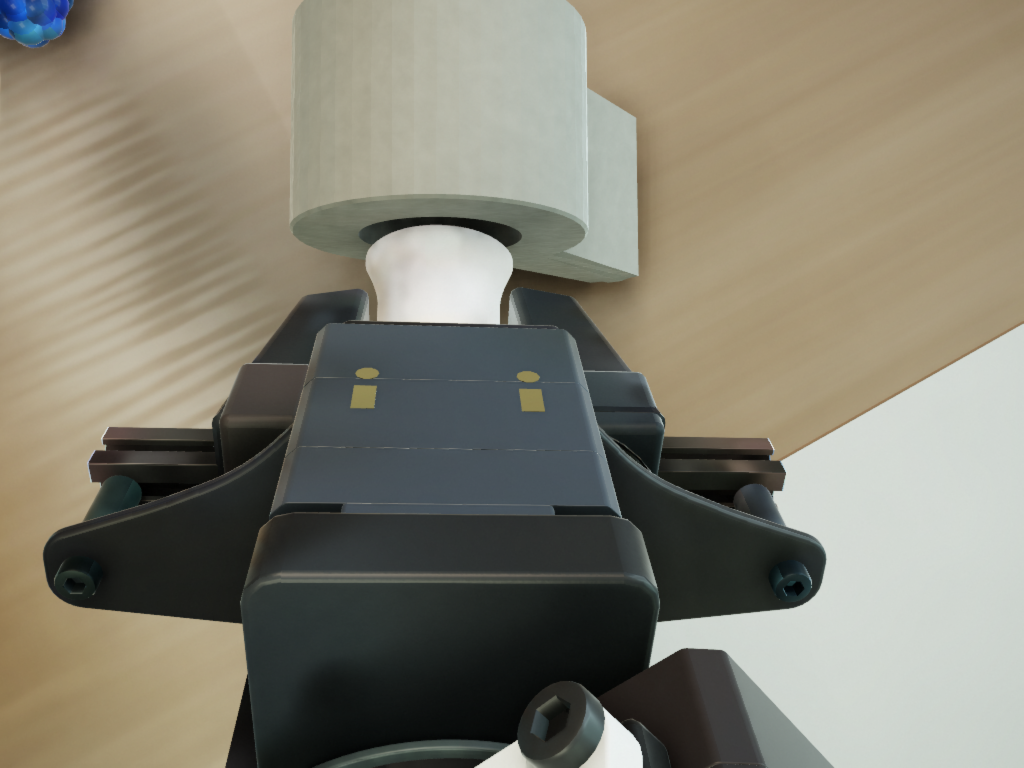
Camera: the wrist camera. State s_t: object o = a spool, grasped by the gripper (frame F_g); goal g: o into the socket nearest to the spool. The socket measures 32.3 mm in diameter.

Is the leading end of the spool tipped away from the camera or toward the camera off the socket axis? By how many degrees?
Away, 18°
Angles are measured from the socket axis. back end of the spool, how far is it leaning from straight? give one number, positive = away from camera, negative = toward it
-18°
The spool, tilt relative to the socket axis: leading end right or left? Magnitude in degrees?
Right, 1°
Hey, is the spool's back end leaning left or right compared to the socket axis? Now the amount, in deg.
Left, 1°
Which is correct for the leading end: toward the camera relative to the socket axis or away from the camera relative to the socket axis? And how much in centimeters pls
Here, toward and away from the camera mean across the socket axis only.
Away, 0.25 cm
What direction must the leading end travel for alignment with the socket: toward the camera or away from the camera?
Toward
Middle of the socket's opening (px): [440, 237]
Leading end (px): [439, 262]
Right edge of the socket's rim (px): [521, 237]
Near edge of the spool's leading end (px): [439, 223]
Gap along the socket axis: 0.45 cm
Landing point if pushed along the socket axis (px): [439, 239]
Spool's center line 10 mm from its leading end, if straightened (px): [439, 311]
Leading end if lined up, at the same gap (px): [440, 259]
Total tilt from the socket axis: 18°
